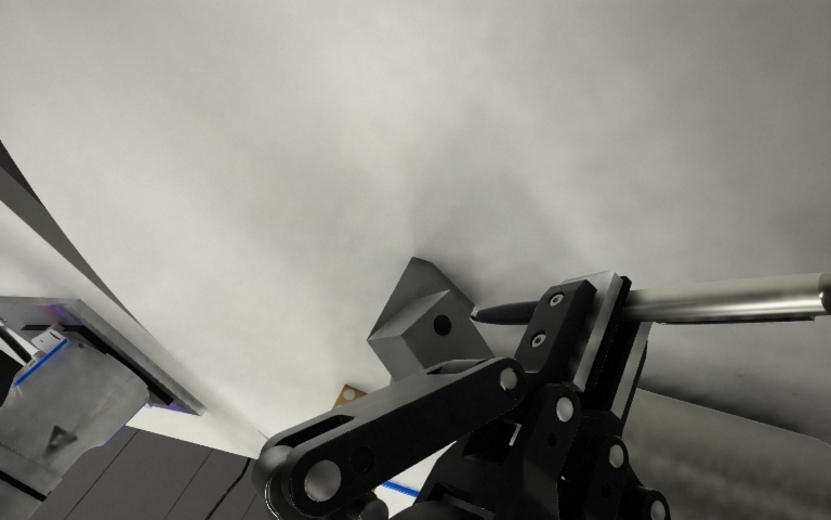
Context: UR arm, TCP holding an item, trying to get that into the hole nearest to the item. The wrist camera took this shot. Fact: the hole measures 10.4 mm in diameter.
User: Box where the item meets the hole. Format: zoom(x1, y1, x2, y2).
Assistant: zoom(410, 250, 530, 370)
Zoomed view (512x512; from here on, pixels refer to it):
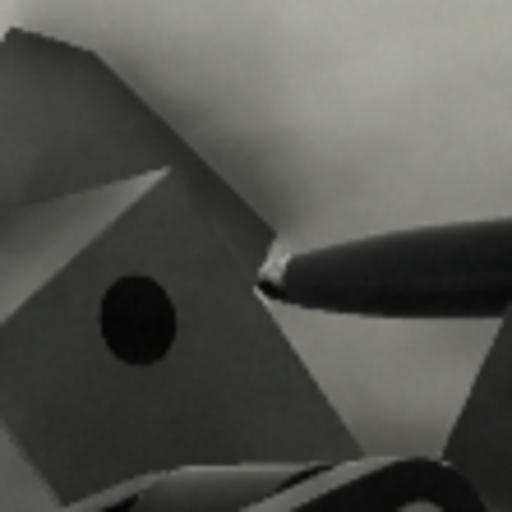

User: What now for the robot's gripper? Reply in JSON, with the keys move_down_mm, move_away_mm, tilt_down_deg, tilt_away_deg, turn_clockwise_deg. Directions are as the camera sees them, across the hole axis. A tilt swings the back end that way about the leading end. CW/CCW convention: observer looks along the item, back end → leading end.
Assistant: {"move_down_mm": 1.7, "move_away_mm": -1.6, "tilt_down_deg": -4, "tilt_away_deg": 3, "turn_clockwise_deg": 0}
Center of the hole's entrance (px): (138, 320)
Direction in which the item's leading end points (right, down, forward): [-0.46, 0.14, 0.87]
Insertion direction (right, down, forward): [-0.50, 0.21, 0.84]
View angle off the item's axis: 34.8°
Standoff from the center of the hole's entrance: 22.8 mm
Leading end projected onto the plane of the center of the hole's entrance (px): (147, 303)
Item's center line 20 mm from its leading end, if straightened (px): (394, 259)
